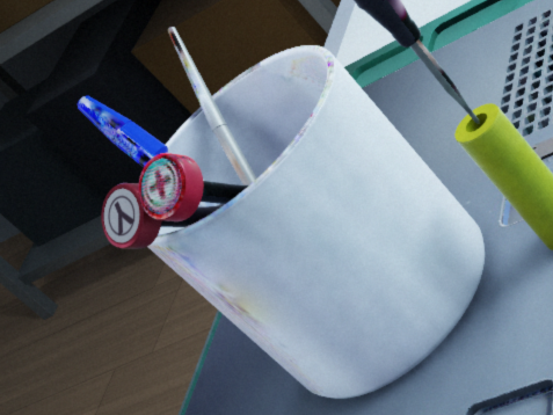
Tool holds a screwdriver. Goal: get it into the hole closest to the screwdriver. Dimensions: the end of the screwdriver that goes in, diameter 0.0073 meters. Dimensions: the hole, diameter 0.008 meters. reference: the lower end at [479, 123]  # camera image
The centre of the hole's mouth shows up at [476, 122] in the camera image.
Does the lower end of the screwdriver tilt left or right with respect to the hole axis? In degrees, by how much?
left, 1 degree
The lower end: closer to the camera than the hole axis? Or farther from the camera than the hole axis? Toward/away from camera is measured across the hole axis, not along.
closer
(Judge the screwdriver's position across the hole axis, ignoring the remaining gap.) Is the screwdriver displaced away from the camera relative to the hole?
No
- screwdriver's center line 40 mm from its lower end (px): [401, 25]
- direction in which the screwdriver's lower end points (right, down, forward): [0.57, 0.69, 0.44]
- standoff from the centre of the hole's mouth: 1.5 mm
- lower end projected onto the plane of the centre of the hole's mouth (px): [482, 127]
